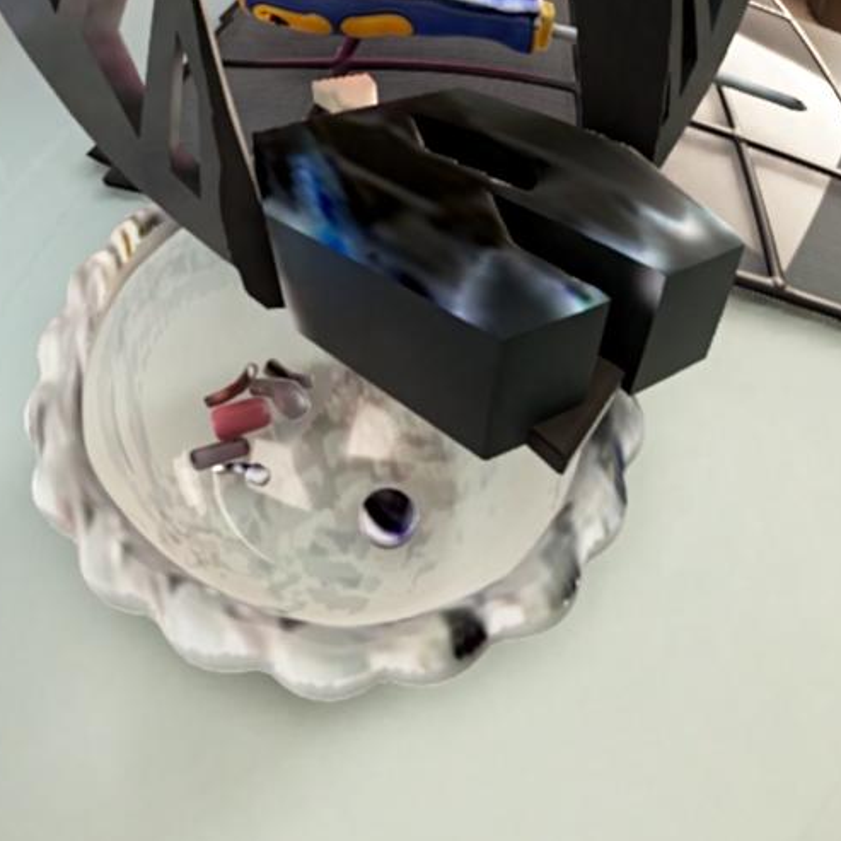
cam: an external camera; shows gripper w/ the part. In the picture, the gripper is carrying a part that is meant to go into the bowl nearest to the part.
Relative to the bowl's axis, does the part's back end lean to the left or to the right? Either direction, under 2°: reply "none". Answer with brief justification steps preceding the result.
Lower end at (471, 291)
10 mm back along its center line: (477, 225)
If it were straight, that would be at (484, 233)
The difference has a component of 6.5 px to the left
At about 8.4 px/mm, that's 6.5 / 8.4 = 0.8 mm
Its back end leans asin(0.8 / 10) = 5° that way, so its lower end points to the right
=> left

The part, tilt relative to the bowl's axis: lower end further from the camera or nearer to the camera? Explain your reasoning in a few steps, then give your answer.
Lower end at (471, 291)
10 mm back along its center line: (477, 225)
If it were straight, that would be at (484, 233)
The difference has a component of 9.0 px further from the camera
At about 5.9 px/mm, that's 9.0 / 5.9 = 1.5 mm
Its back end leans asin(1.5 / 10) = 9° that way, so its lower end points nearer to the camera
=> nearer
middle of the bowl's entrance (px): (337, 337)
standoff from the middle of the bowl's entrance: 8.5 mm
